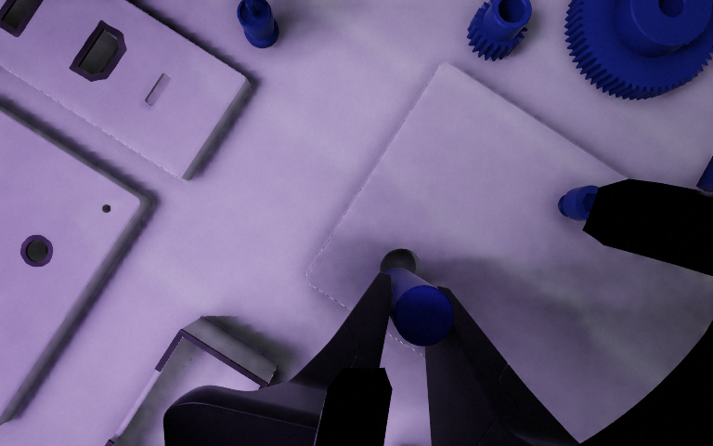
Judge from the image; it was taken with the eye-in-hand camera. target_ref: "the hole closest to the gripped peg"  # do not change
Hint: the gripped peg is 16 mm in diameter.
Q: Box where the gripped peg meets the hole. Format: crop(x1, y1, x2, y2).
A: crop(320, 190, 470, 340)
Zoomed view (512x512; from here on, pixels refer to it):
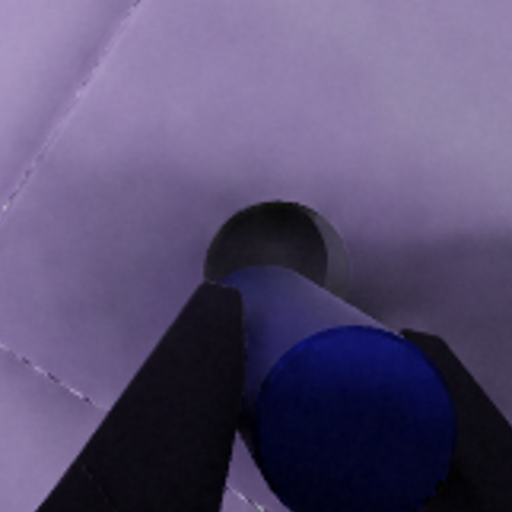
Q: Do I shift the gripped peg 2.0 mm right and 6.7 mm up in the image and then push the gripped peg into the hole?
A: Yes. It's already straight, so go ahead.
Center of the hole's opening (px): (277, 273)
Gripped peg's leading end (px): (262, 333)
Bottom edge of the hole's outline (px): (278, 346)
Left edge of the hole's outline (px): (205, 273)
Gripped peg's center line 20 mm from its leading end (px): (292, 364)
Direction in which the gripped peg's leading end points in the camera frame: [-0.04, 0.02, 1.00]
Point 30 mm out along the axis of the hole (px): (325, 307)
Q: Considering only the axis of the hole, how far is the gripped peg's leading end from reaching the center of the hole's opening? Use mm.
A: Hard to tell from nearly end-on: roughly 0 to 8 mm. A side view would settle it.
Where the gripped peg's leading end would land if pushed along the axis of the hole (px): (261, 331)
